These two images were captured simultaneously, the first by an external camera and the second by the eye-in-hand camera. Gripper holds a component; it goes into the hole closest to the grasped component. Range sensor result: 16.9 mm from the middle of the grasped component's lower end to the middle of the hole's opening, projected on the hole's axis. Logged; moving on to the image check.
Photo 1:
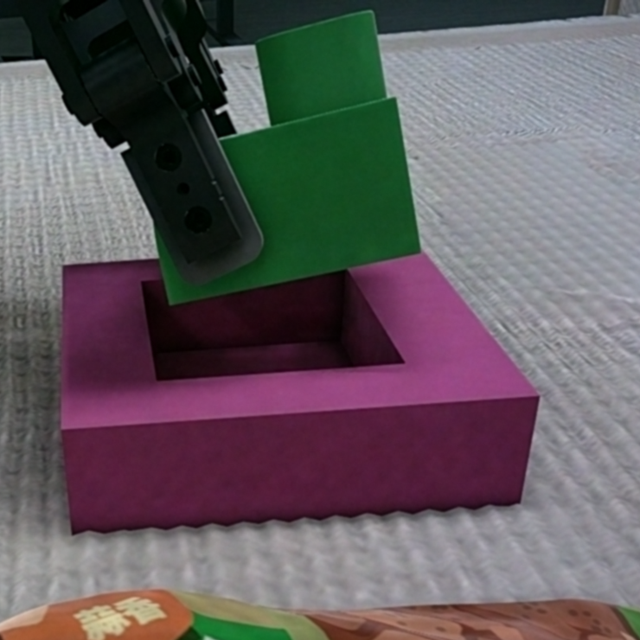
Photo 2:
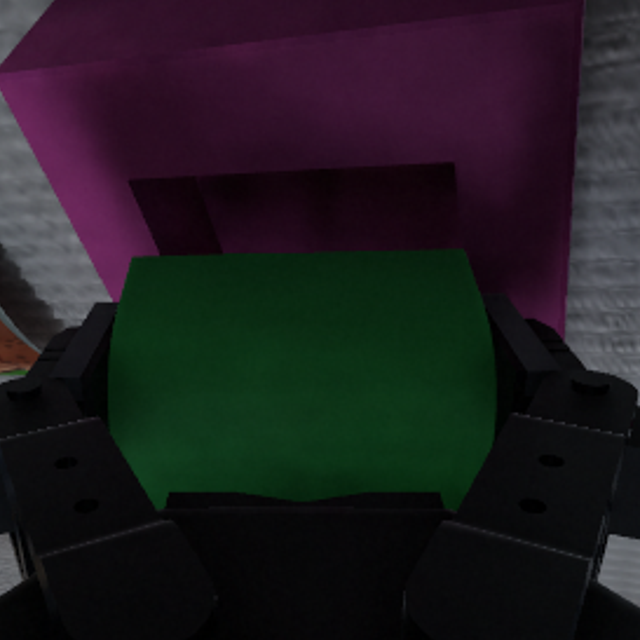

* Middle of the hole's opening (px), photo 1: (260, 318)
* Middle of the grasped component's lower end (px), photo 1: (294, 262)
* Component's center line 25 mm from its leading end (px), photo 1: (276, 172)
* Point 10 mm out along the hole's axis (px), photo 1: (261, 286)
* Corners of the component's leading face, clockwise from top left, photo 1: (196, 269), (401, 225), (422, 253), (169, 305)
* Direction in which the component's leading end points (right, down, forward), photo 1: [0.23, 0.94, 0.24]
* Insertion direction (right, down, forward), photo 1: [0.06, 0.85, 0.52]
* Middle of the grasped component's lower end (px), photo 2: (295, 381)
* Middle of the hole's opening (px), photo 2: (310, 295)
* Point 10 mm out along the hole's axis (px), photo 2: (299, 329)
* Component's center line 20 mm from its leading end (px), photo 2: (296, 446)
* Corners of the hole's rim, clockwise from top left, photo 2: (126, 179), (454, 161), (472, 398), (216, 382)
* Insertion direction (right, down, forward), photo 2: [0.29, -0.78, 0.55]
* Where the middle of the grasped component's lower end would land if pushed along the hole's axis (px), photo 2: (313, 323)
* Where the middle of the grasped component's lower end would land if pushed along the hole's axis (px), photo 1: (292, 317)

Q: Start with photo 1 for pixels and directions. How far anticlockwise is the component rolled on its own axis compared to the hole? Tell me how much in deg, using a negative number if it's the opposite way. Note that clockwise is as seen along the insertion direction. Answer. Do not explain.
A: -11

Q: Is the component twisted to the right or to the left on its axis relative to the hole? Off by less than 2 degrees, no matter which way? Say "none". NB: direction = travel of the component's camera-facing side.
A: Left

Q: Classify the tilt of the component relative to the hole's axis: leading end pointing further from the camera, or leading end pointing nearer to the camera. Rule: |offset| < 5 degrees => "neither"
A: Nearer

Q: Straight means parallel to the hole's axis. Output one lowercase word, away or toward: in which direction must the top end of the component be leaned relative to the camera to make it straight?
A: toward
